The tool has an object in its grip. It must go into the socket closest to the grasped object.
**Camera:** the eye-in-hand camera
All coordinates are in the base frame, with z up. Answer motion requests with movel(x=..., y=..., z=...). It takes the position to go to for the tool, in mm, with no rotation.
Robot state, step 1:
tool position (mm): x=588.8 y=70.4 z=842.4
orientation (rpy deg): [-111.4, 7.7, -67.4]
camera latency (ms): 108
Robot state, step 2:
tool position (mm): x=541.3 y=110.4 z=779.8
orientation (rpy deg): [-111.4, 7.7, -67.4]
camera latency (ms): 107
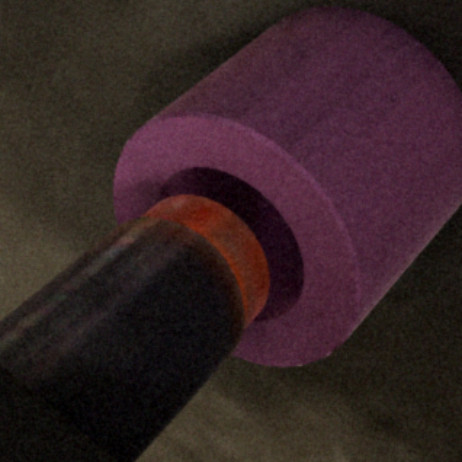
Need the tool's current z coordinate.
779.8

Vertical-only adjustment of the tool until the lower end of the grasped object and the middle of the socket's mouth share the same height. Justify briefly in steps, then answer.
Now at x=541.3 y=110.4 z=779.8
Move by x=0.0 y=0.0 z=-3.7
x: 541.3 + 0.0 = 541.3
y: 110.4 + 0.0 = 110.4
z: 779.8 - 3.7 = 776.1
Answer: movel(x=541.3, y=110.4, z=776.1)

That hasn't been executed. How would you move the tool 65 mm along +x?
movel(x=606.3, y=110.4, z=779.8)
